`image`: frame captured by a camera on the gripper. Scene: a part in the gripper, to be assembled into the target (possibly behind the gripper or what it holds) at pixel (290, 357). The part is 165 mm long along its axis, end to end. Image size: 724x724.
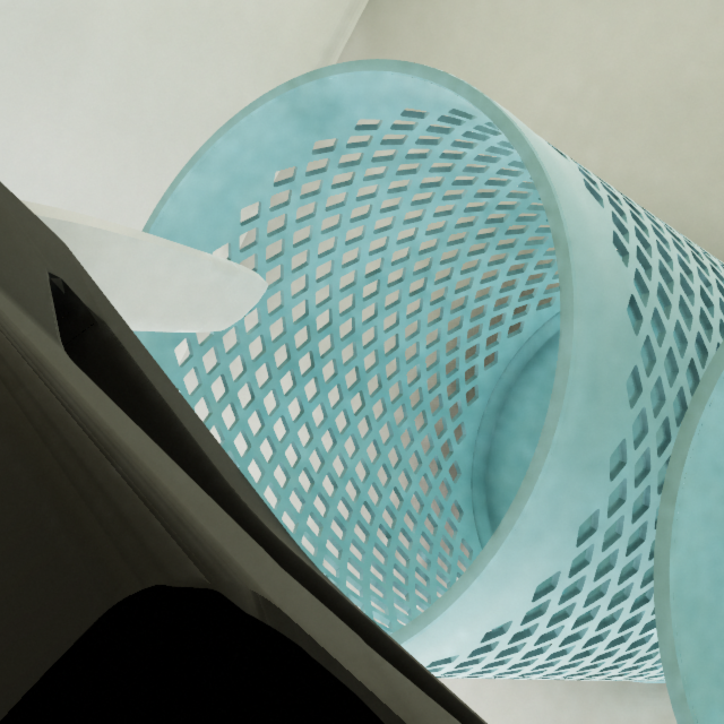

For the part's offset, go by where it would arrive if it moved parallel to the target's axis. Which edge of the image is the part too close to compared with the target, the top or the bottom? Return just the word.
top
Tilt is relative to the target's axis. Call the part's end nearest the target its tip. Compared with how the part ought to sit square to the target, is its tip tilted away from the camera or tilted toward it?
Away from the camera
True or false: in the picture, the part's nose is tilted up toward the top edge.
True
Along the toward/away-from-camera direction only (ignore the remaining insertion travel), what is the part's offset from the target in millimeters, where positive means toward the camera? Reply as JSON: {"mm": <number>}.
{"mm": 1.6}
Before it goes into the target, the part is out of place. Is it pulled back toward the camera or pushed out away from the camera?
Pulled back
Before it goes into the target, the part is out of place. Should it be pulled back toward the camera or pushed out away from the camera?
Pushed out
